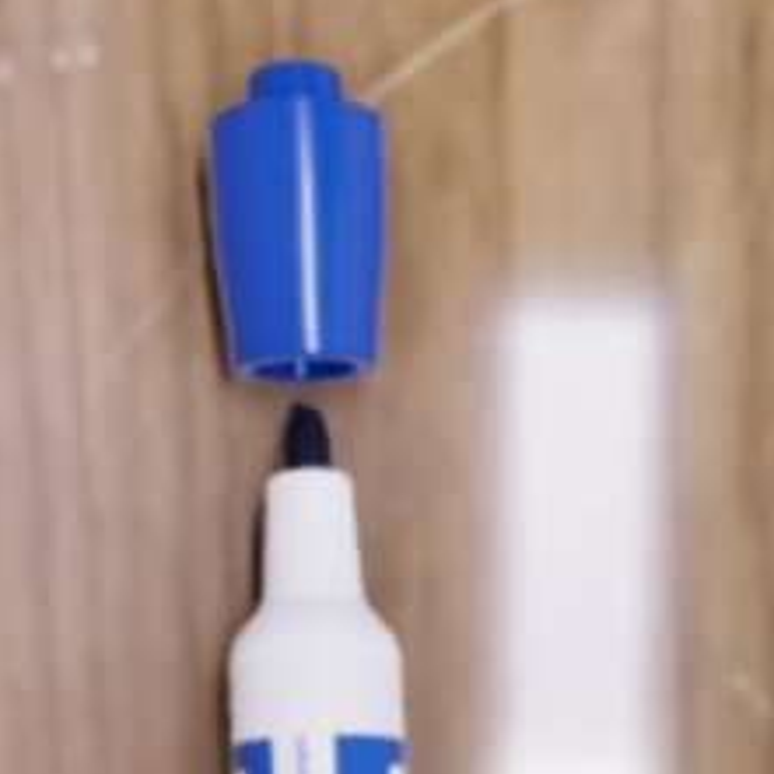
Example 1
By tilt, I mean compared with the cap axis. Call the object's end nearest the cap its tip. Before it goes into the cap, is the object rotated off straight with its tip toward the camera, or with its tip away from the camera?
It's rotated with its tip away from the camera.
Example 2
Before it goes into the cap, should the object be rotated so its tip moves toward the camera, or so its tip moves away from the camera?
It should be rotated so its tip moves toward the camera.
